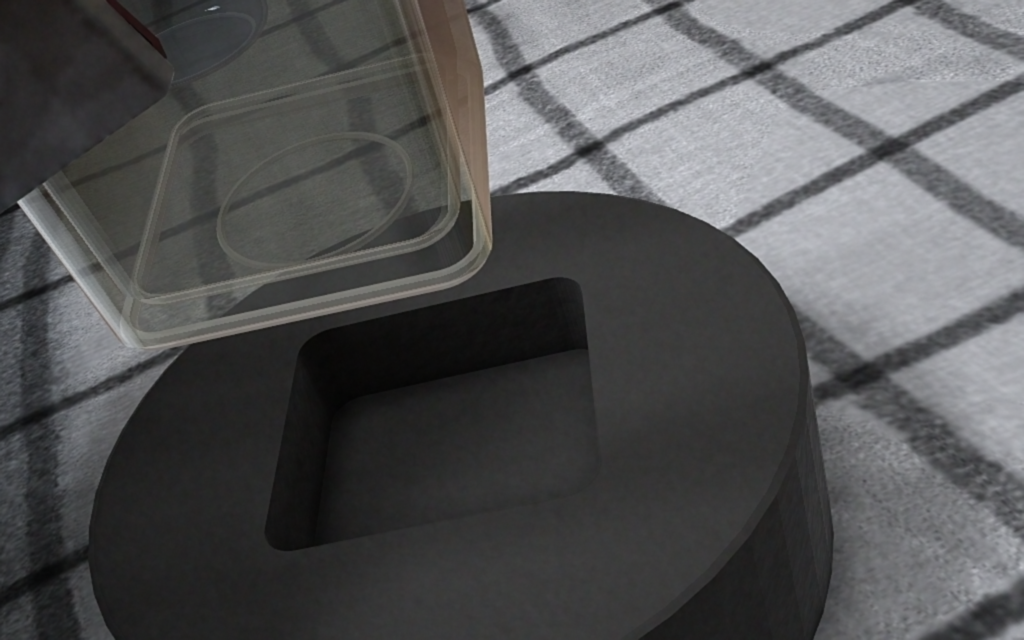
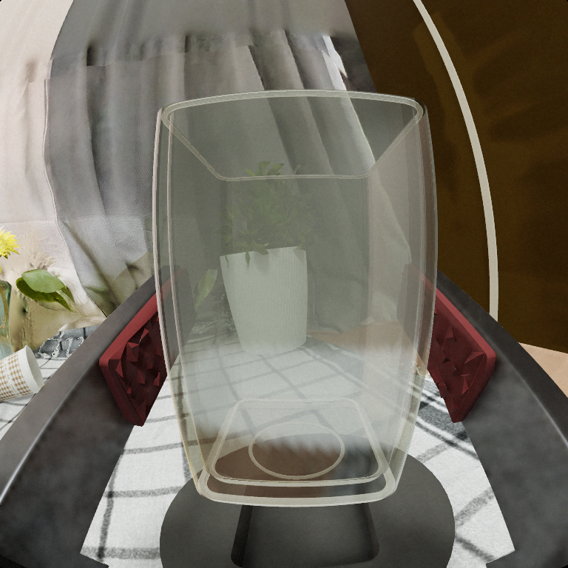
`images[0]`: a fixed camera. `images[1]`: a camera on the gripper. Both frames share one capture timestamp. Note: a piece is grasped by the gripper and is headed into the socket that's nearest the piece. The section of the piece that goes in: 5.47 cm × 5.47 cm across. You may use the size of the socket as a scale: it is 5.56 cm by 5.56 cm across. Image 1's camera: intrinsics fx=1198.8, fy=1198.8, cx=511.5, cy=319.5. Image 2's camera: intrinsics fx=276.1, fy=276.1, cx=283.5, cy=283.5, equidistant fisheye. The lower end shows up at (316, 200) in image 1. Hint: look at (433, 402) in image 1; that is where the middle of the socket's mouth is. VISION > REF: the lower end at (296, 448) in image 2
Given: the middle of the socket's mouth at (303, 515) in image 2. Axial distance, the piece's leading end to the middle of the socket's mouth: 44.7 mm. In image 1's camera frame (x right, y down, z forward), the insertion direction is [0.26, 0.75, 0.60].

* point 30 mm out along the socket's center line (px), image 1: (375, 266)
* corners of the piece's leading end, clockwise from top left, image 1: (176, 136), (484, 62), (497, 283), (115, 365)
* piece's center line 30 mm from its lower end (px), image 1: (237, 28)
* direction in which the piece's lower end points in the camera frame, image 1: [0.24, 0.69, 0.68]
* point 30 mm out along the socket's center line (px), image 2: (297, 470)
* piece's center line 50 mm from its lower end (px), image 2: (295, 297)
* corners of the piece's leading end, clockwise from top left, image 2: (232, 406), (360, 405), (400, 499), (192, 500)
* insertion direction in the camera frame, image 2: [0.12, 0.99, 0.10]
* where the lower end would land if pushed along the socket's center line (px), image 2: (306, 521)
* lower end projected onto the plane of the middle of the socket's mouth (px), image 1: (410, 411)

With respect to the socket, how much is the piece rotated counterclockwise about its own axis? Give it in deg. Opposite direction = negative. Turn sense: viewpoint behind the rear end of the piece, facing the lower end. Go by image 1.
0.3

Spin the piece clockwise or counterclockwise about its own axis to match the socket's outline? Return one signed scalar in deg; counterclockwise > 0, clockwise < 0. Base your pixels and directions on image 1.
-0.3

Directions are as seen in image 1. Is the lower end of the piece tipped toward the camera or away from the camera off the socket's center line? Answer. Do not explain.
away

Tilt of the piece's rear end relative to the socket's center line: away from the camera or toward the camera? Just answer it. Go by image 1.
toward

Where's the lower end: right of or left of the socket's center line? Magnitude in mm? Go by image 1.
left, 4 mm

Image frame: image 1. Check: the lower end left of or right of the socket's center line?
left

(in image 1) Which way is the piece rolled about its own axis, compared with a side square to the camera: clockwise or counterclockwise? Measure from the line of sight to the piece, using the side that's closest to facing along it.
clockwise

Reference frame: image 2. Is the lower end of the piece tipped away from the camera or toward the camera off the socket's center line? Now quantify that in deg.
toward, 0.9°

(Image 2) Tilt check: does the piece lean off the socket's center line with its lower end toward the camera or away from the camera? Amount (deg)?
toward, 0.9°
